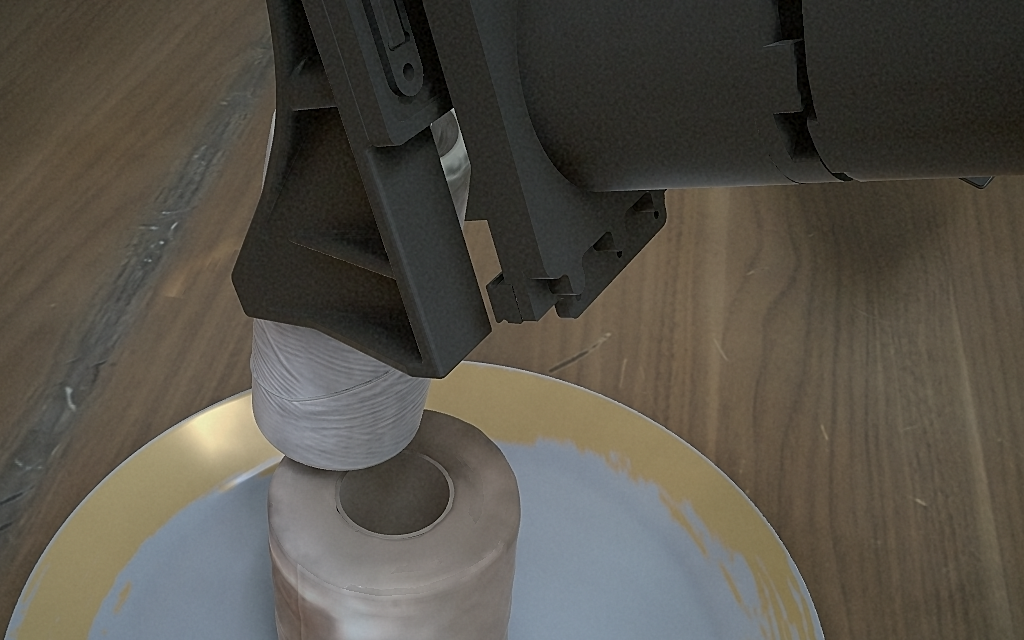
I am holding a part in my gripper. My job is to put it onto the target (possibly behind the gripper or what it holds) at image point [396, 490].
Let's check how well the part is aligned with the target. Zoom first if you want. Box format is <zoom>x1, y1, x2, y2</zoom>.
<zoom>100, 100, 640, 640</zoom>
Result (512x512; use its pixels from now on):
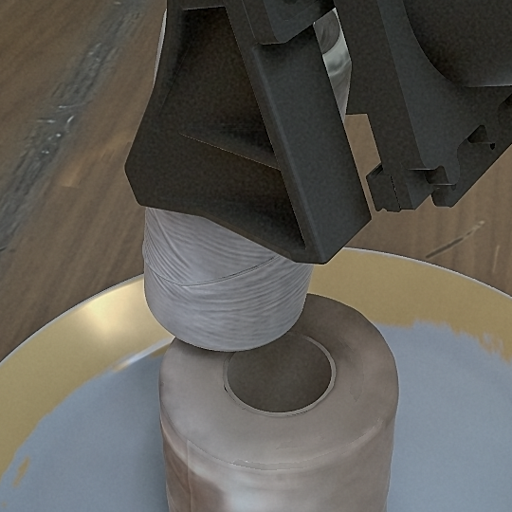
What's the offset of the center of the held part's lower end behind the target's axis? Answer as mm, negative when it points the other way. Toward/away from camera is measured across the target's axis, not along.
24.9
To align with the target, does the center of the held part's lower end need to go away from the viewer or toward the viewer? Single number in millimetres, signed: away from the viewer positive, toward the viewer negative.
-24.9
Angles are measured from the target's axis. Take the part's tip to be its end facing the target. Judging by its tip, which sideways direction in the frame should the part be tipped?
Right
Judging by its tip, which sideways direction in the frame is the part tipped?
Left
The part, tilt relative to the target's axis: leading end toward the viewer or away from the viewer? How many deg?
1 degree away
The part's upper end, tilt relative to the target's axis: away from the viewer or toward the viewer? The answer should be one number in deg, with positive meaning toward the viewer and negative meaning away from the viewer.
1
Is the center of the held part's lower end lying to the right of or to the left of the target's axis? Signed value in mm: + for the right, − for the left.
-16.6
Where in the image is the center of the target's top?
(280, 370)
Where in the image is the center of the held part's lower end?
(224, 297)
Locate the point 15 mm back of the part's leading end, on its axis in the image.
(228, 262)
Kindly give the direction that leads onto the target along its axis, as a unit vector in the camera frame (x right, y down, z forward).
[-0.06, 0.76, 0.64]
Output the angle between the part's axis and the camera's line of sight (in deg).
44
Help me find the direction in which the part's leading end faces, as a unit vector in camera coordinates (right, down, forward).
[-0.18, 0.74, 0.64]
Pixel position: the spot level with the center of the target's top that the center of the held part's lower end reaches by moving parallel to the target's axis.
(224, 312)
